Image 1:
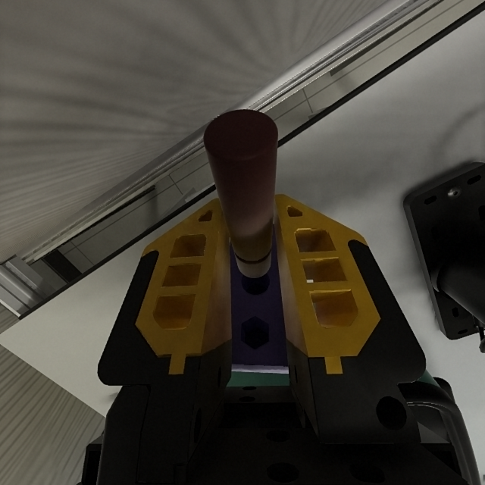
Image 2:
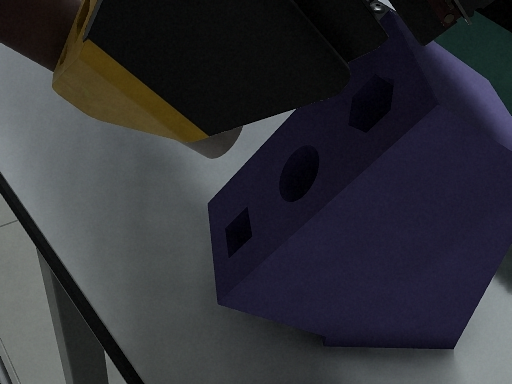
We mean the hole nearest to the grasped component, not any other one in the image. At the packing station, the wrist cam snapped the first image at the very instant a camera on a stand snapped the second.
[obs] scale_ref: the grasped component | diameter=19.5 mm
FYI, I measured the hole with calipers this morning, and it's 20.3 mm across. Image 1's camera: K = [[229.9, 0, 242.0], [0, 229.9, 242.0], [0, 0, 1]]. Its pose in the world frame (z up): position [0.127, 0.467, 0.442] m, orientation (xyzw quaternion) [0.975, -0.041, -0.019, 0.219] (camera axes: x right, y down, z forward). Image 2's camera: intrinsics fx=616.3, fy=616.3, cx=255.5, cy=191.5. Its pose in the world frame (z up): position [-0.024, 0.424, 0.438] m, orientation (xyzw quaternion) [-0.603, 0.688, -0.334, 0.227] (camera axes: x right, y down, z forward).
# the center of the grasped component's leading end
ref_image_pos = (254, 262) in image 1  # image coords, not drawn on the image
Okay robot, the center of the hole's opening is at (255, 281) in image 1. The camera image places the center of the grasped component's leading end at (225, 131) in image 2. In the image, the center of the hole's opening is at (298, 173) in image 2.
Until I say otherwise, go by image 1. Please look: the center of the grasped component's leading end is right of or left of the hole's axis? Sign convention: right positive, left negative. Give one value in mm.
0.2
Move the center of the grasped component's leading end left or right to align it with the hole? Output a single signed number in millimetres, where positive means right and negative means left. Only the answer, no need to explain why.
-0.2
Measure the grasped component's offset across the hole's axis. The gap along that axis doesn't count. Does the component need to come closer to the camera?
No.
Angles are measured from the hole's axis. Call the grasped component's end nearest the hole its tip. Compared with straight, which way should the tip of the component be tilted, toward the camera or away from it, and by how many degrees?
Toward the camera, 6°
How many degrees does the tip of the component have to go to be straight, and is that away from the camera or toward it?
6°, toward the camera
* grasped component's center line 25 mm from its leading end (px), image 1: (252, 243)
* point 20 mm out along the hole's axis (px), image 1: (254, 268)
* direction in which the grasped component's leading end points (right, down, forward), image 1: [0.09, 0.46, 0.88]
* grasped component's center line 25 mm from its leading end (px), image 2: (158, 91)
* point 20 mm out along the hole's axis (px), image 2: (250, 151)
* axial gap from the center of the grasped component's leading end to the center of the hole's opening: 31.6 mm
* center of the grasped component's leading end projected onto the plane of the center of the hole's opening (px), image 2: (302, 168)
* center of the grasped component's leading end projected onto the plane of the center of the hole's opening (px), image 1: (256, 284)
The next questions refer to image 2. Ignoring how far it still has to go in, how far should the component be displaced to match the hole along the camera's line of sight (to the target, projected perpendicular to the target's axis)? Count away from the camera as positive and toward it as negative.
+0.9 mm
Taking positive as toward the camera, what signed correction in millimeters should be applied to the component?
-0.9 mm
